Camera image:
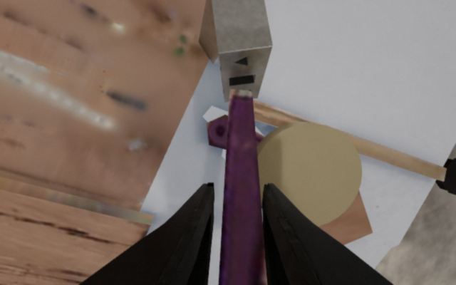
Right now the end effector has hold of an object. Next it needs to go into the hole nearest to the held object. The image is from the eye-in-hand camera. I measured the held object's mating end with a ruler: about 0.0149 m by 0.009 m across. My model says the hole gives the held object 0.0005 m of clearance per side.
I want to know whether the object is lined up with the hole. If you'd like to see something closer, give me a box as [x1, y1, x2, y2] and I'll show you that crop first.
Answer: [160, 30, 310, 180]
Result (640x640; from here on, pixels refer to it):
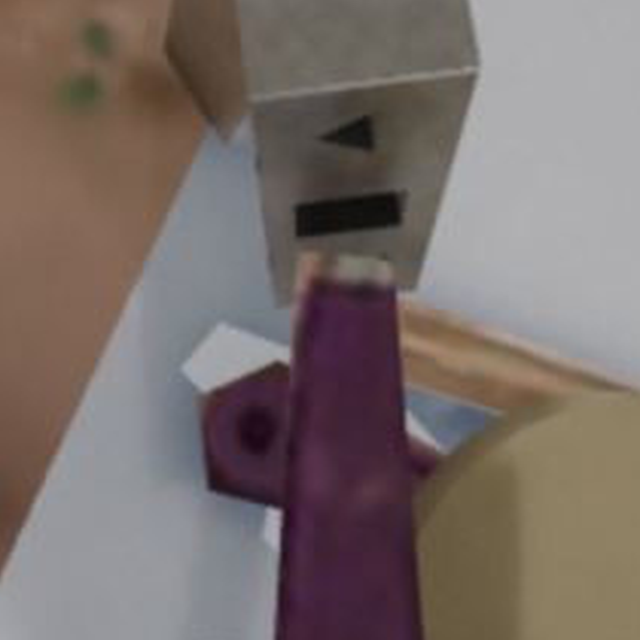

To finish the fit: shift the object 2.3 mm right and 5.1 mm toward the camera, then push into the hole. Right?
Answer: No. Tilt the object's tail end 6.3° right and 13.2° away from the camera, pivoting on its leading end. Twist it 5.1° counterclockwise, as seen from its tail end. Then make that move, and slide it straight in.

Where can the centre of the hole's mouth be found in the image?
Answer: (349, 215)

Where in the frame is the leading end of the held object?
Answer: (342, 272)

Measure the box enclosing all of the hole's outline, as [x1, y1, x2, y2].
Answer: [294, 190, 408, 238]

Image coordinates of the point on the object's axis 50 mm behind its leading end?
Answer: (344, 600)

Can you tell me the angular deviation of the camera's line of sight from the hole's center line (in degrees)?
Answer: 62.2°

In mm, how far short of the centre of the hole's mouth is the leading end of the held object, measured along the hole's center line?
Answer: 6.3 mm

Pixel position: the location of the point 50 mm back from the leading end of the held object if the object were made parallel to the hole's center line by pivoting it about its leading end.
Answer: (391, 609)

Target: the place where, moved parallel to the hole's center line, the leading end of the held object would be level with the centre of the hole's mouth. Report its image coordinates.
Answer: (336, 234)

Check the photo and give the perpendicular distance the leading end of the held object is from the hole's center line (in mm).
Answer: 5.6 mm
